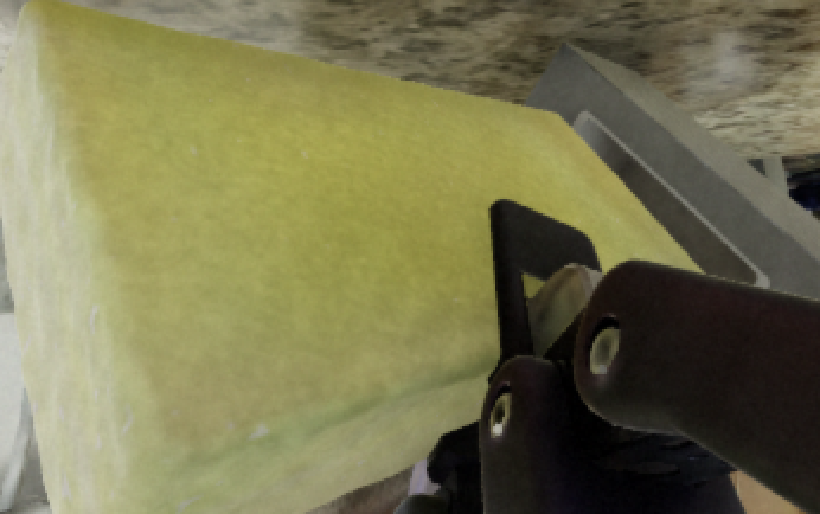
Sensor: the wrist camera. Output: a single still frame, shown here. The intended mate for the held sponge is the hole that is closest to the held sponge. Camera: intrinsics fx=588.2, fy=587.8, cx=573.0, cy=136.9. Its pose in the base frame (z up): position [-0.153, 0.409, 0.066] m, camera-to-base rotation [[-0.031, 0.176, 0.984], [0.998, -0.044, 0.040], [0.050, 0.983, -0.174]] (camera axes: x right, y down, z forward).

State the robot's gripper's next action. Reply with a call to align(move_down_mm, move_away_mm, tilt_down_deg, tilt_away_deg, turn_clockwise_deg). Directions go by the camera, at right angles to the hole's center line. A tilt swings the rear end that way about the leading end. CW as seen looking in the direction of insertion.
align(0.1, 0.5, -1, 1, -4)

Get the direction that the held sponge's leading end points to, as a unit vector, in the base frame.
[0.81, 0.59, -0.02]

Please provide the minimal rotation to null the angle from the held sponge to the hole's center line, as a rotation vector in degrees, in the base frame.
[1, -1, 1]

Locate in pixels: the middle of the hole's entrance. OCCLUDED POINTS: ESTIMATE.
(640, 221)

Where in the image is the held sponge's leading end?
(608, 221)

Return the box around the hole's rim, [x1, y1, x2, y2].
[545, 115, 763, 348]

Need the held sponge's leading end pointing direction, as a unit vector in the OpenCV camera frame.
[0.56, 0.10, 0.82]

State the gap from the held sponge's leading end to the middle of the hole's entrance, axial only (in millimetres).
18.3

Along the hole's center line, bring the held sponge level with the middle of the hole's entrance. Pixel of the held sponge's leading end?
(642, 221)

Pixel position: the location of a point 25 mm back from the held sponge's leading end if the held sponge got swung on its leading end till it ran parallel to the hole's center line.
(552, 222)
